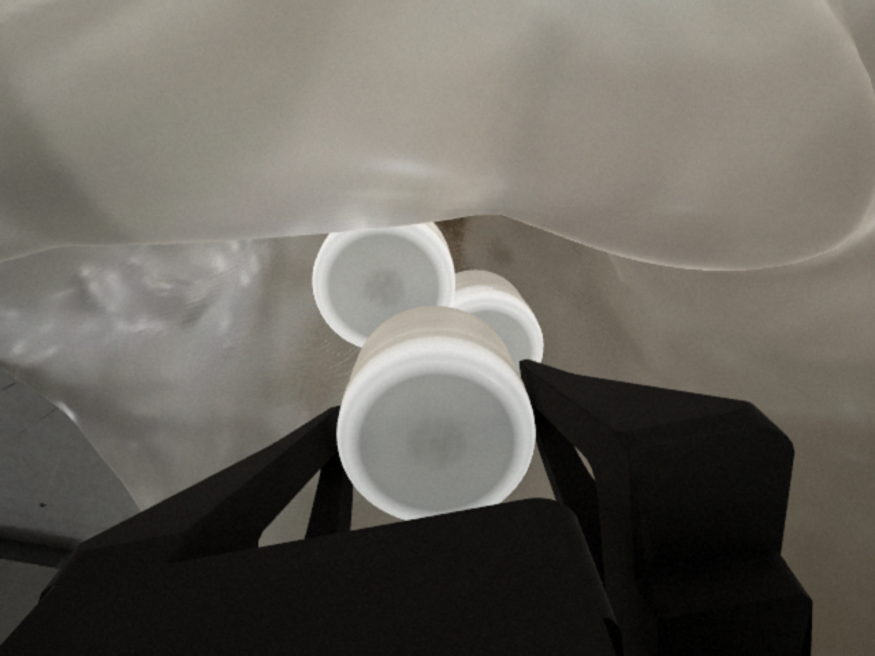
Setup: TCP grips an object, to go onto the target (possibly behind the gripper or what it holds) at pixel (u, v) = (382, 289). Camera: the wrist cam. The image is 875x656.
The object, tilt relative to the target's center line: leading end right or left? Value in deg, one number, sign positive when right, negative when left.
1
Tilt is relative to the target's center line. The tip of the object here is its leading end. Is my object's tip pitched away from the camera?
Yes.
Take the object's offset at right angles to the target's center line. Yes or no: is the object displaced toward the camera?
No
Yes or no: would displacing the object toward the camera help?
Yes
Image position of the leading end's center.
(434, 383)
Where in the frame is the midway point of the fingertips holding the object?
(433, 402)
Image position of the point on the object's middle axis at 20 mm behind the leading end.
(435, 410)
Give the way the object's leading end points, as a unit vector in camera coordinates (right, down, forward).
[-0.03, -0.29, 0.96]
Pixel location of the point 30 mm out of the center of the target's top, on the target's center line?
(376, 317)
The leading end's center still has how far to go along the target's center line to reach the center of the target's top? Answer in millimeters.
24.5 mm
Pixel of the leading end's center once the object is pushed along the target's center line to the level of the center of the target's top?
(431, 353)
